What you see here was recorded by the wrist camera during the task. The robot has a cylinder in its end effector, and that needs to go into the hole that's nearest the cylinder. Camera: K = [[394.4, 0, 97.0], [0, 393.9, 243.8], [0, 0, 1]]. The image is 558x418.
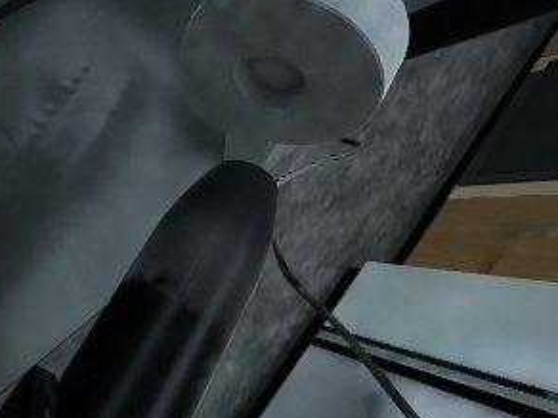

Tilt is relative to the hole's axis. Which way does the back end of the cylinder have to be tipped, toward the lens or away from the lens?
Away from the lens
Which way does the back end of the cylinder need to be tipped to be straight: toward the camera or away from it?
The back end needs to be tipped away from the camera.
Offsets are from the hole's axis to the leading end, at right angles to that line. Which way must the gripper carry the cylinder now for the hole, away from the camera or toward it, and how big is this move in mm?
Away from the camera, 11.1 mm.
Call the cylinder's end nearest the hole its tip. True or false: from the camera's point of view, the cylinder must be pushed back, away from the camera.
True
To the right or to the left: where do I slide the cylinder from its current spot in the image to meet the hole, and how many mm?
To the left, 11.4 mm
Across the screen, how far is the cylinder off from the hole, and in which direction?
11.4 mm to the right
